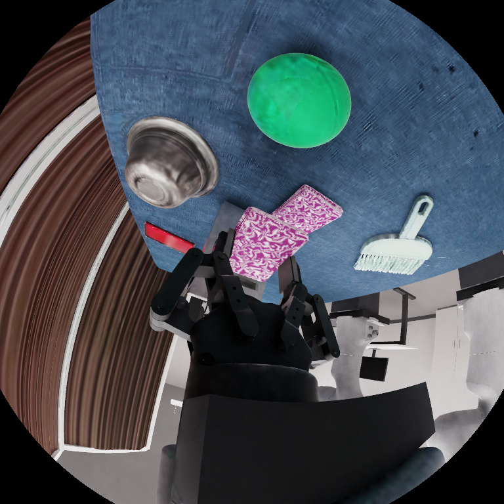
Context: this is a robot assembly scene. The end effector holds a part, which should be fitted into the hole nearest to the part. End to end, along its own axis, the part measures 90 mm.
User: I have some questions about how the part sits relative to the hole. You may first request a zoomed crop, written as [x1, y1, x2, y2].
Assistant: [200, 180, 310, 290]
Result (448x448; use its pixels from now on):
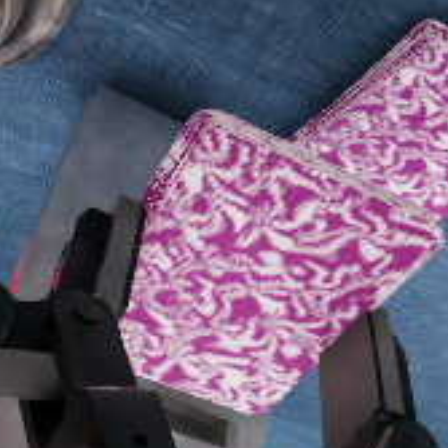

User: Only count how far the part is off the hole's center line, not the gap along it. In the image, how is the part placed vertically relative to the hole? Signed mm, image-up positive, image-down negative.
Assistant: +3.6 mm

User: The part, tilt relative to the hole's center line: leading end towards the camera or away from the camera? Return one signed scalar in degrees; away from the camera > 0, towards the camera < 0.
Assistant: -10

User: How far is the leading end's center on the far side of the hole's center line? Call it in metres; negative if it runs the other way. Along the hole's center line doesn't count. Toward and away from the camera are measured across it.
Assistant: 0.0036

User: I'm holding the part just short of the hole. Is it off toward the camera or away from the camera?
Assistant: It's off away from the camera.

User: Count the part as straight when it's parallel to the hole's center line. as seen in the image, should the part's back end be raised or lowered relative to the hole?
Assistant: it should be lowered.
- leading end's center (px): [160, 376]
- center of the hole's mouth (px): [134, 401]
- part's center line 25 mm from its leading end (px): [198, 331]
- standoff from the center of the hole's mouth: 0.0159 m
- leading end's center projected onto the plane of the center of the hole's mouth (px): [139, 386]
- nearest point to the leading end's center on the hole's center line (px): [154, 393]
